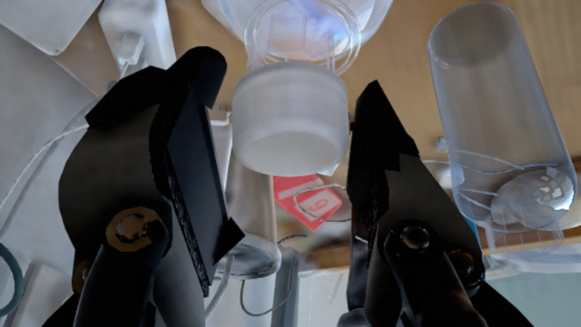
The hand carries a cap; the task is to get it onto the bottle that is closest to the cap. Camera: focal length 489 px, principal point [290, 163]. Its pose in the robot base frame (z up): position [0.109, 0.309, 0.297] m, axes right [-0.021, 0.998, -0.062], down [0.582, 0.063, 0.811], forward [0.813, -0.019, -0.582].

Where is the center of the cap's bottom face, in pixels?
[289, 95]
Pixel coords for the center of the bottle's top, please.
[290, 80]
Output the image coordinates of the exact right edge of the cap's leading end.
[346, 96]
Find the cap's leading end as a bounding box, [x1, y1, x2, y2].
[232, 60, 347, 124]
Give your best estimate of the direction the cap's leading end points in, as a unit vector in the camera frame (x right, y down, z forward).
[-0.02, -0.90, 0.44]
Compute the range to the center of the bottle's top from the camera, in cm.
13.3 cm
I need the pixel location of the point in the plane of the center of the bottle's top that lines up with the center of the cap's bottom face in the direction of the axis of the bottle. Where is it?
[291, 80]
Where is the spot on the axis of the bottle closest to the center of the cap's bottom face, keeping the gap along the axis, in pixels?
[289, 96]
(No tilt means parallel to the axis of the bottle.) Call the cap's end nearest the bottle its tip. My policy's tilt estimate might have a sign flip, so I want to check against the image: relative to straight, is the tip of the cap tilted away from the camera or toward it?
The tip is tilted toward the camera.
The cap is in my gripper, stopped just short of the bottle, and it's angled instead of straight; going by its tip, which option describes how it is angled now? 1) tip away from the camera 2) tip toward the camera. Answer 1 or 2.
2
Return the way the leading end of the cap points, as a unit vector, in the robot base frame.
[-0.17, -0.08, -0.98]
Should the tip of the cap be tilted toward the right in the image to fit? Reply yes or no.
yes
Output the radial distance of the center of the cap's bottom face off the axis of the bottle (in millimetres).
0.1 mm
